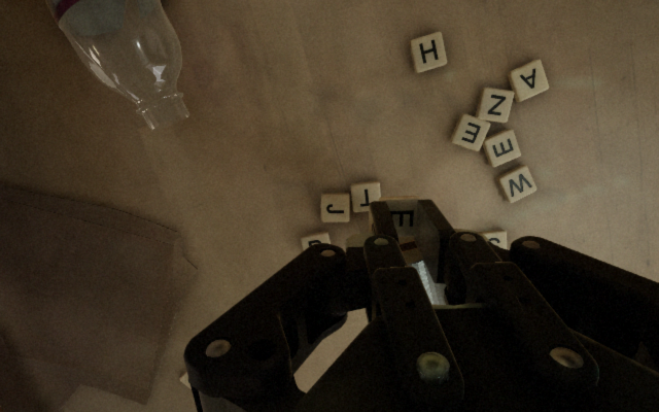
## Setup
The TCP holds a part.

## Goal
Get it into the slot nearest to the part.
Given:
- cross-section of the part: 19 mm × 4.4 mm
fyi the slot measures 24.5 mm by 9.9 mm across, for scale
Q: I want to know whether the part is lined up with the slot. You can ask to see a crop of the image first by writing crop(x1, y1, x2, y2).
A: crop(360, 180, 500, 320)
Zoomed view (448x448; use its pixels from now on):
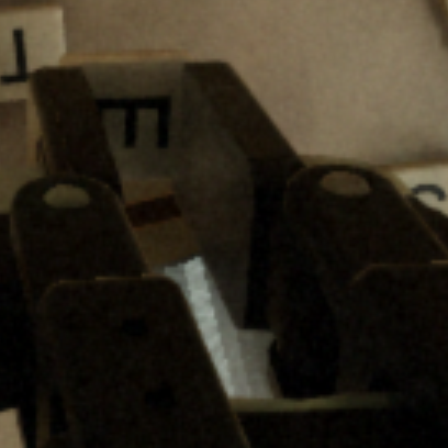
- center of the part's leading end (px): [123, 176]
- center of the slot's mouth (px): [131, 216]
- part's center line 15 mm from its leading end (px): [126, 81]
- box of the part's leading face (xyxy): [58, 169, 188, 184]
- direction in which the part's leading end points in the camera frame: [0.04, 0.93, 0.36]
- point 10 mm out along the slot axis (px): [116, 158]
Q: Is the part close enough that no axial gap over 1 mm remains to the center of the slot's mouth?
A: no
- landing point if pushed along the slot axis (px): [140, 241]
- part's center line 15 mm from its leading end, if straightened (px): [98, 81]
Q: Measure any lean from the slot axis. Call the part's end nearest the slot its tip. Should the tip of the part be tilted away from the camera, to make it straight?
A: No
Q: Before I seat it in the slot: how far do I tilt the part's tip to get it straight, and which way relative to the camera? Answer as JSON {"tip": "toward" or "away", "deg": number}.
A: {"tip": "toward", "deg": 6.7}
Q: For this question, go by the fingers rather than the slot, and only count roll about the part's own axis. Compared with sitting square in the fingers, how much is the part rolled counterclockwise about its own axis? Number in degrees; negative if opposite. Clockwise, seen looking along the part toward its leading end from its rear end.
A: -1.5
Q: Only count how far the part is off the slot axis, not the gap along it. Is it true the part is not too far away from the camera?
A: Yes
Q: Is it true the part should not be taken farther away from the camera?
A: No
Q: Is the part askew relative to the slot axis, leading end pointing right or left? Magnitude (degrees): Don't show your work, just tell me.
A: left, 14.8°
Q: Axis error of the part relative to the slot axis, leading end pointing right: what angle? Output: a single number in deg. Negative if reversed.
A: -14.8
